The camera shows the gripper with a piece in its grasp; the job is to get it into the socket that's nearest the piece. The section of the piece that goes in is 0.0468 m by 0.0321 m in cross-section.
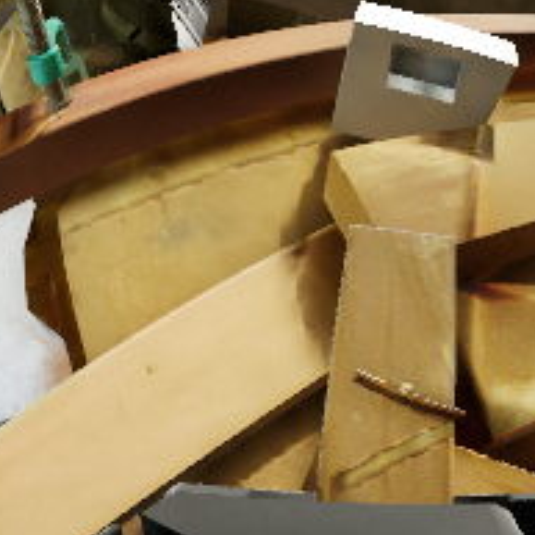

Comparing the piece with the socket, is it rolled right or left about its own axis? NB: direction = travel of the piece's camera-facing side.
Left
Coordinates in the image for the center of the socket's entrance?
(424, 74)
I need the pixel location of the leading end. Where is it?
(403, 253)
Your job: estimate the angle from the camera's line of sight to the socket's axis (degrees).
33.1 degrees
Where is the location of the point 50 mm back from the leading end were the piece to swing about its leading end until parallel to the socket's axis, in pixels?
(392, 358)
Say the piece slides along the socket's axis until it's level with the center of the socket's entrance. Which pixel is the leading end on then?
(424, 74)
